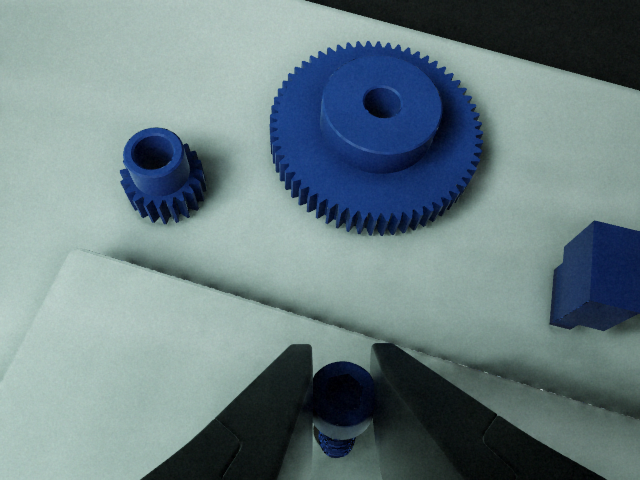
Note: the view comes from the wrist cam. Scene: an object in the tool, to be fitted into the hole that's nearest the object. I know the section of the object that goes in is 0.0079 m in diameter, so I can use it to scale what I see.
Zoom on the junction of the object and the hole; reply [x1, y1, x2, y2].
[290, 350, 410, 470]
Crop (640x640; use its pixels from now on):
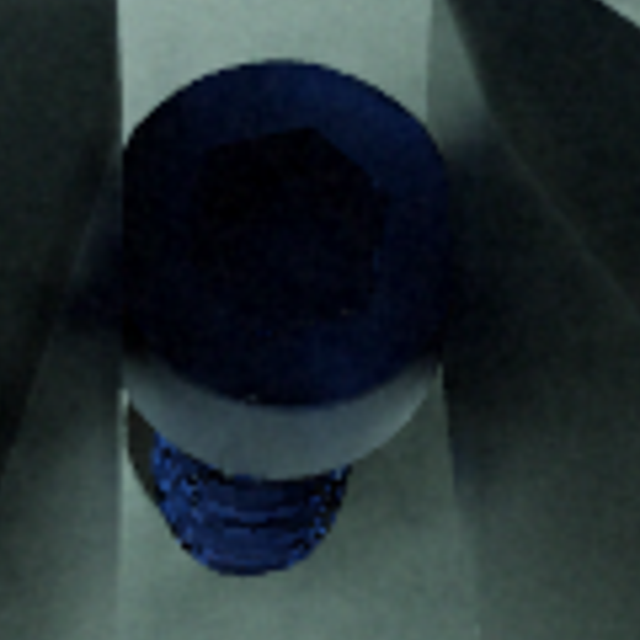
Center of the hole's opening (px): (234, 423)
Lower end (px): (247, 476)
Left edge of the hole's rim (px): (126, 422)
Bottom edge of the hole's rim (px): (235, 537)
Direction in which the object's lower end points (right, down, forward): [-0.02, 0.59, 0.81]
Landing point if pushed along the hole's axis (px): (242, 481)

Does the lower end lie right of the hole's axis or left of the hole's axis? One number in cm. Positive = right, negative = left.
0.03

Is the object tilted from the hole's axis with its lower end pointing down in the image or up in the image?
Down

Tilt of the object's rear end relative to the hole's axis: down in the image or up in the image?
Up

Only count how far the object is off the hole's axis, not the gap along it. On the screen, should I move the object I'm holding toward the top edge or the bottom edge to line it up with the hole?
top

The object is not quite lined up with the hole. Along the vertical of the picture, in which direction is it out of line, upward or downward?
Downward
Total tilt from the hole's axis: 12°
